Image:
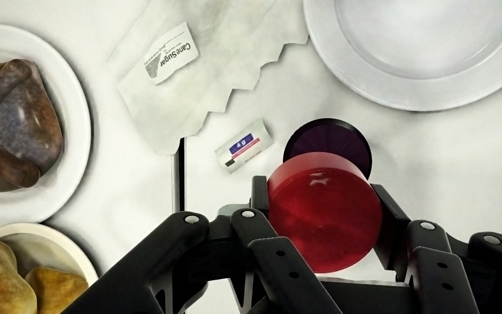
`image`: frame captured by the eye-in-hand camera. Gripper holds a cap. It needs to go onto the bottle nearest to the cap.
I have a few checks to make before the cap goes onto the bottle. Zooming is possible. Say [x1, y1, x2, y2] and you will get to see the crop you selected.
[160, 60, 410, 310]
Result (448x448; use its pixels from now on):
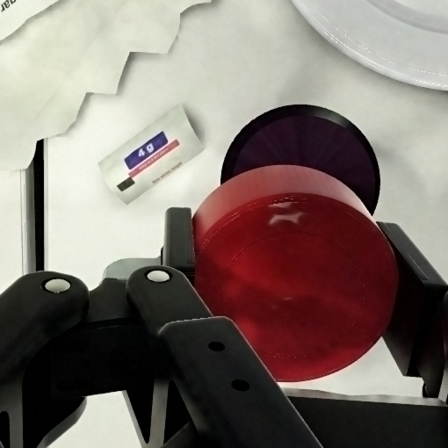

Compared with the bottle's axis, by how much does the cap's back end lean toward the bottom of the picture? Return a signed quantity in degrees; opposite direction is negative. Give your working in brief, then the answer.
Leading end at (278, 255)
20 mm back along its center line: (290, 294)
If it were straight, that would be at (283, 272)
The difference has a component of 23.1 px toward the bottom of the picture
At about 4.34 px/mm, that's 23.1 / 4.34 = 5.3 mm
Its back end leans asin(5.3 / 20) = 15° that way, so its leading end points toward the top of the picture
Answer: 15

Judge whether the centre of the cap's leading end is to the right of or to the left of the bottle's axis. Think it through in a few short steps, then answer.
Leading end at (278, 255), bottle at (302, 186)
Gap along the axis ≈ 27.6 mm
Pushed straight on, it lands at (274, 237)
Its miss has a component of 27.7 px left
Scale that way ≈ 3.39 px/mm
Offset = 27.7 / 3.39 = 8.2 mm
Answer: left

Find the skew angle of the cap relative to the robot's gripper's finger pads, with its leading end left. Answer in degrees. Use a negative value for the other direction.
-1

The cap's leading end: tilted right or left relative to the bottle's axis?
left

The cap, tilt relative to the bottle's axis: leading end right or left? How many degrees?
left, 5 degrees

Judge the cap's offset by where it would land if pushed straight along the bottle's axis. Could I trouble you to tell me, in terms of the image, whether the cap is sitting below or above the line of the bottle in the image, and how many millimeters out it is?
Below, 15.6 mm
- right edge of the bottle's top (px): (376, 187)
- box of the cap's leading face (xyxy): [183, 164, 376, 337]
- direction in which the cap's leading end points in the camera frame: [0.04, -0.33, 0.94]
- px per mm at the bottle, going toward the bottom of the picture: 3.3
